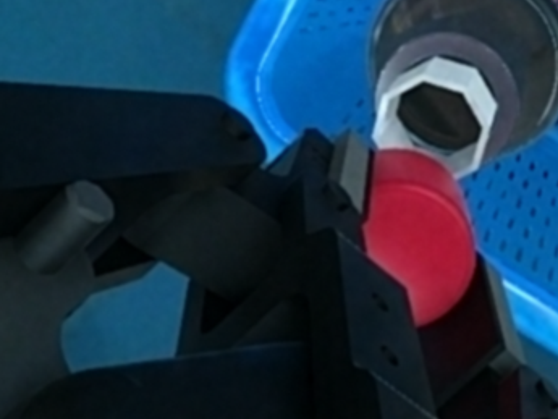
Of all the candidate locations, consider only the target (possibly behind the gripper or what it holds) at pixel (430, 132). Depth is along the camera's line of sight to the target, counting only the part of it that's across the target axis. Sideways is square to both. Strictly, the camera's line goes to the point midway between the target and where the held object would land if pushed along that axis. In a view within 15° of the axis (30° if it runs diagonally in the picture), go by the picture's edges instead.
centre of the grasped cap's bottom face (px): [394, 217]
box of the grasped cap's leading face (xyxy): [321, 148, 466, 283]
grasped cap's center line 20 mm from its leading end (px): [395, 259]
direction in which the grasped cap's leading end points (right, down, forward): [-0.05, -0.23, 0.97]
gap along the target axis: 5.8 mm
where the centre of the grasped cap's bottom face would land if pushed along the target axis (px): [399, 207]
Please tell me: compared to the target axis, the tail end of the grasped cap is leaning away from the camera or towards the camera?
towards
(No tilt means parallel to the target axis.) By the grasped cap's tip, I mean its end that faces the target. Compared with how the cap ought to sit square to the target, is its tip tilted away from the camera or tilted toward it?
Away from the camera
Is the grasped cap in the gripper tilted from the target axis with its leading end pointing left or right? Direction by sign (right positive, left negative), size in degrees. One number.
-11
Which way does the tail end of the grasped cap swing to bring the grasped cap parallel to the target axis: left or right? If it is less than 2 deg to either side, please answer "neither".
left
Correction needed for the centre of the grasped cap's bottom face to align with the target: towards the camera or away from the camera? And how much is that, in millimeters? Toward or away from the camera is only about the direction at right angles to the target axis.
towards, 18.2 mm
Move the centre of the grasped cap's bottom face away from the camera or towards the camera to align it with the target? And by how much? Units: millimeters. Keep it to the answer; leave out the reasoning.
towards, 18.2 mm
